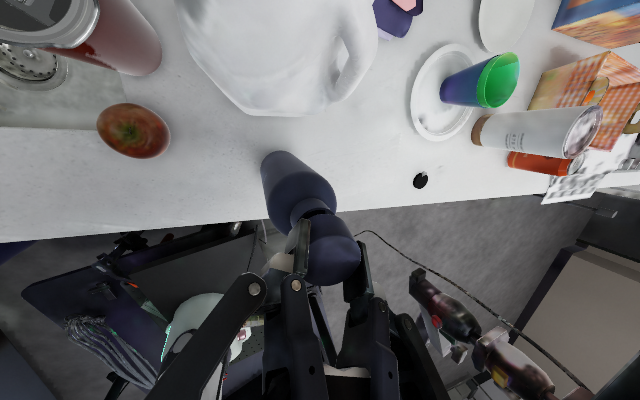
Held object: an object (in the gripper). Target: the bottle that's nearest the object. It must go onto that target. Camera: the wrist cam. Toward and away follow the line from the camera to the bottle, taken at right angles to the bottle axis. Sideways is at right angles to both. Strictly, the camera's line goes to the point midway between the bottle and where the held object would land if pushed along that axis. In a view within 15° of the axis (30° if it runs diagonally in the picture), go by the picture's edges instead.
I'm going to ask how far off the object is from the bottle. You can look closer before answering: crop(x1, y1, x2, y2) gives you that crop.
crop(260, 170, 360, 270)
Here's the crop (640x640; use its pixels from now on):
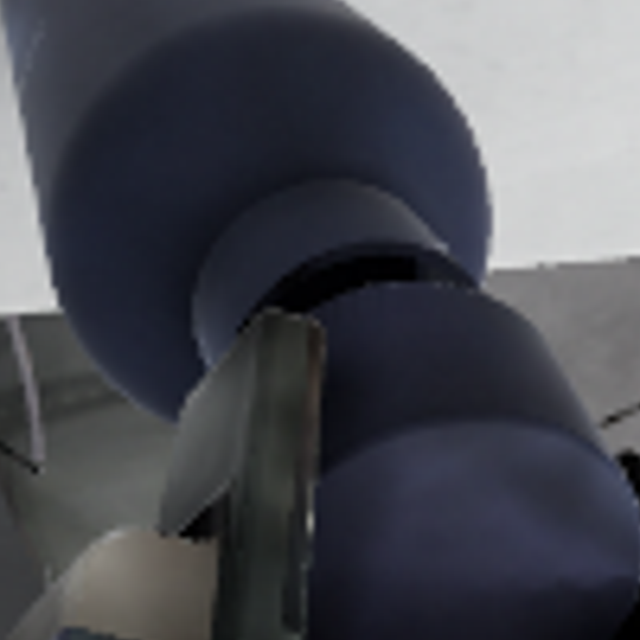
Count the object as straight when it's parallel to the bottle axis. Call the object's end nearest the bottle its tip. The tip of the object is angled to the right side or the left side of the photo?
It is angled to the right side.
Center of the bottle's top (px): (364, 370)
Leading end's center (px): (397, 433)
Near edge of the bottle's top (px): (298, 264)
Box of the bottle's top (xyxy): [225, 240, 494, 492]
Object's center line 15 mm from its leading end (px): (422, 514)
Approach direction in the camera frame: [-0.32, -0.36, 0.88]
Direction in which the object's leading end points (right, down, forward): [-0.18, -0.41, 0.90]
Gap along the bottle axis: 12.3 mm
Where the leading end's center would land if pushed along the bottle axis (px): (365, 382)
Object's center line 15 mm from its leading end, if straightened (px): (442, 506)
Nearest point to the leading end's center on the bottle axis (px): (396, 420)
